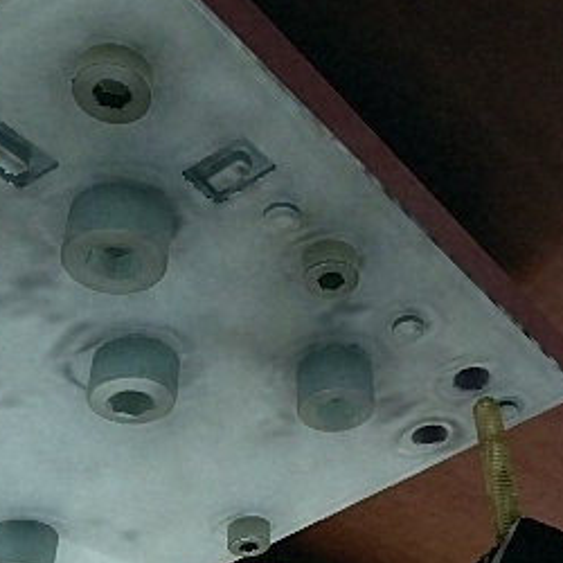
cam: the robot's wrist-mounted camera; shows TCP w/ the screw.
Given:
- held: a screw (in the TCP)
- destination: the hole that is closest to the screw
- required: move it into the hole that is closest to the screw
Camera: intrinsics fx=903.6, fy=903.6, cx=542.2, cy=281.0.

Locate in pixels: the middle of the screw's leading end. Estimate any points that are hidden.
(485, 402)

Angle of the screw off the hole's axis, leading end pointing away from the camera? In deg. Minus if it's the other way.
0

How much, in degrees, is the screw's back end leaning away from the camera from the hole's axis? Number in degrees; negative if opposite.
0

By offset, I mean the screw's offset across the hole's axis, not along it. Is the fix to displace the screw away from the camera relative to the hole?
No

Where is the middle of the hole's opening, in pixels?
(471, 379)

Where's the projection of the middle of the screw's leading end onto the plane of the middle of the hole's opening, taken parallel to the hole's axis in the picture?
(481, 385)

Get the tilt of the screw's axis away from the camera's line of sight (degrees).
55

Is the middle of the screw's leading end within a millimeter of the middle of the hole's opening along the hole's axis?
No
